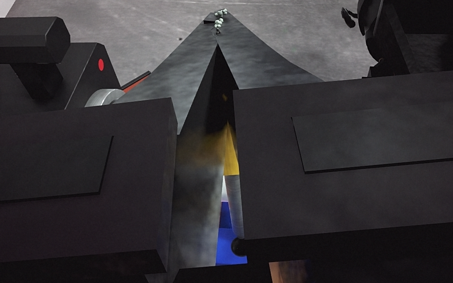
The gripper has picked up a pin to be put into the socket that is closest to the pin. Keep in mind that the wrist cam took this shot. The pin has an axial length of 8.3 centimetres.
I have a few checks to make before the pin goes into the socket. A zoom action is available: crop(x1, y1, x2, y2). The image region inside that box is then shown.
crop(190, 170, 290, 270)
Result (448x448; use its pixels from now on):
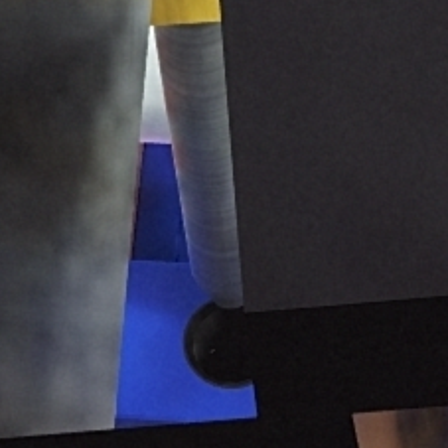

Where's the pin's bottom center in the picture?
(231, 290)

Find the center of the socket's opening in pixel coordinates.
(232, 341)

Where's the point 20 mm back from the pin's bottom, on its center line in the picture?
(217, 177)

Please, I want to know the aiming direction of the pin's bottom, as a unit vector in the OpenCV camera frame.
[0.09, 0.67, 0.74]

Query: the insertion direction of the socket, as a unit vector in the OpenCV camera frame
[0.08, 0.63, 0.78]

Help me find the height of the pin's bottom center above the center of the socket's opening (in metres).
0.003 m

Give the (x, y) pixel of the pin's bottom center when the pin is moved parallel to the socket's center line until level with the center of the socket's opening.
(232, 302)

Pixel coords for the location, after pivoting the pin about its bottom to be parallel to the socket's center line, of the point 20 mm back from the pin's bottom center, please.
(219, 189)

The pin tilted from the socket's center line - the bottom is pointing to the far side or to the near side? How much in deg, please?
near side, 3 deg

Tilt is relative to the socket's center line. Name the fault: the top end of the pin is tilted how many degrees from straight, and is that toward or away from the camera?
3 degrees away from the camera

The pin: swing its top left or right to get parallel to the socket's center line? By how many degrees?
0 deg

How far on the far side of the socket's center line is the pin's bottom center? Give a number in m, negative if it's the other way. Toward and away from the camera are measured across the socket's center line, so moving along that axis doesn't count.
0.004

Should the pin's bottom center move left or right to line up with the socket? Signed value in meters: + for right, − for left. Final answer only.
0.000
